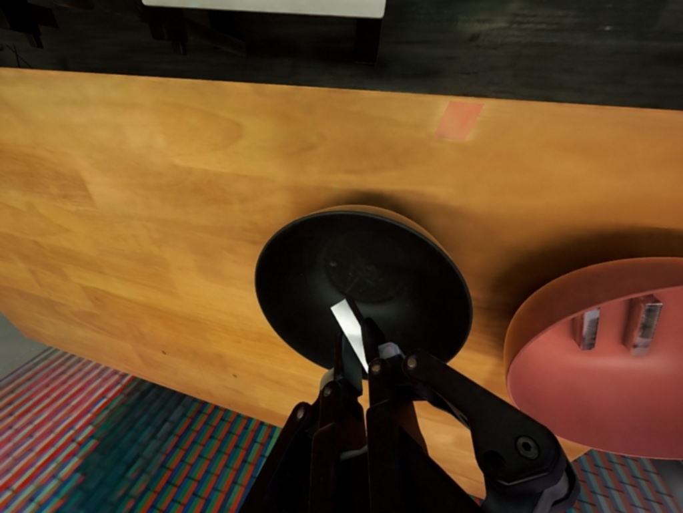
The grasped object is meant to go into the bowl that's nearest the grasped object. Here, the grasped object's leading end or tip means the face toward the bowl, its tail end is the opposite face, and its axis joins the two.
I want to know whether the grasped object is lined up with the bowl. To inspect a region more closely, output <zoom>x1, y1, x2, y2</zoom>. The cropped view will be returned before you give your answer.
<zoom>250, 50, 670, 470</zoom>
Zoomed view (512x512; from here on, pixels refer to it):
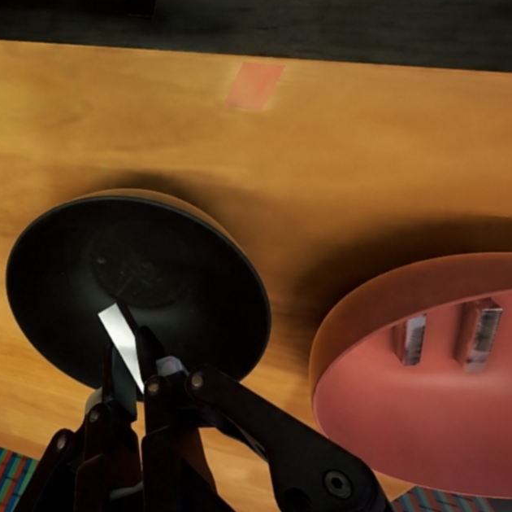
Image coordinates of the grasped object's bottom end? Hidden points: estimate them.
[137, 345]
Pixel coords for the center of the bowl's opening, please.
[123, 321]
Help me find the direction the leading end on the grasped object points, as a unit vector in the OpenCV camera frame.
[0.24, 0.01, 0.97]
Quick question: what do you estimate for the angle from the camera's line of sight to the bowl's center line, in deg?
46.3
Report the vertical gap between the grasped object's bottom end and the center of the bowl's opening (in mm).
13.9
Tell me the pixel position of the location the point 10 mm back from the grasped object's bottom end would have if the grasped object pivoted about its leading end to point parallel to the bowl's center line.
[134, 358]
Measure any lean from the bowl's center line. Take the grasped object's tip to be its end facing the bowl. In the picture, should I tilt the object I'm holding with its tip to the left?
Yes
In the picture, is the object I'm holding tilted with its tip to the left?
No
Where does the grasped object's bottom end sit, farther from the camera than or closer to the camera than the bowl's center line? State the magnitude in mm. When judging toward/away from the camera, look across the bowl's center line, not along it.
1.1 mm farther
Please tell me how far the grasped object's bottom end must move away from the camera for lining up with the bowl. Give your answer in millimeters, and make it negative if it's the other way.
-1.1
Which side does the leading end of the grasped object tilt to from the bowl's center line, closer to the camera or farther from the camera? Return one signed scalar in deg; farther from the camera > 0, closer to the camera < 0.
30.6
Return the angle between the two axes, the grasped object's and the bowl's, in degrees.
31.1
